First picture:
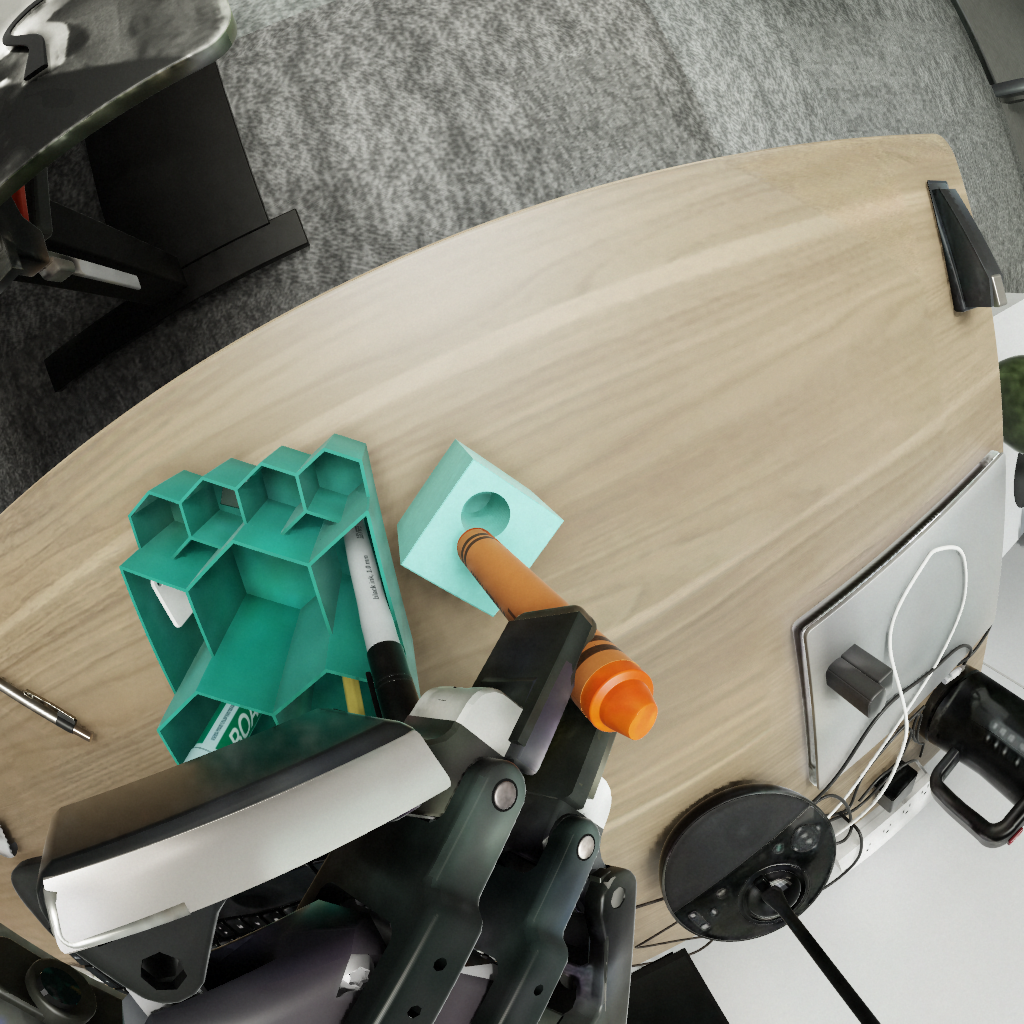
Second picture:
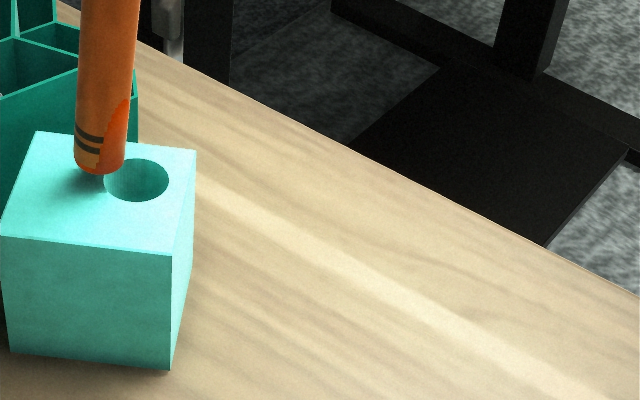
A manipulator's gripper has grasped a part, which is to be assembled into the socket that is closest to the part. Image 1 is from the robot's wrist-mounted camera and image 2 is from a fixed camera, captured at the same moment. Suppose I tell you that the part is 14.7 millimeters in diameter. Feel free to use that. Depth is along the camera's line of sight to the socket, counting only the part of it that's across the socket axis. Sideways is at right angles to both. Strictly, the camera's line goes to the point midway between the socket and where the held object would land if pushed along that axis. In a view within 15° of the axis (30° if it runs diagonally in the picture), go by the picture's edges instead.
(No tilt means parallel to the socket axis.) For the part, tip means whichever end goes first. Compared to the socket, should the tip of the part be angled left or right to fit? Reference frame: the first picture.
Right.

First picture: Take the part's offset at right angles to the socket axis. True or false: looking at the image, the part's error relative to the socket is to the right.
False

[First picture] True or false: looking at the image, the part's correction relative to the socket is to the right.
True

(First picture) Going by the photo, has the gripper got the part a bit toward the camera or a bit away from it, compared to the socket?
A bit away from the camera, 6 mm.

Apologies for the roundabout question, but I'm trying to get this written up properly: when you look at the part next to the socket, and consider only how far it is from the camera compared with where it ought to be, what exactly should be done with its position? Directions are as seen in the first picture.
Move it closer to the camera
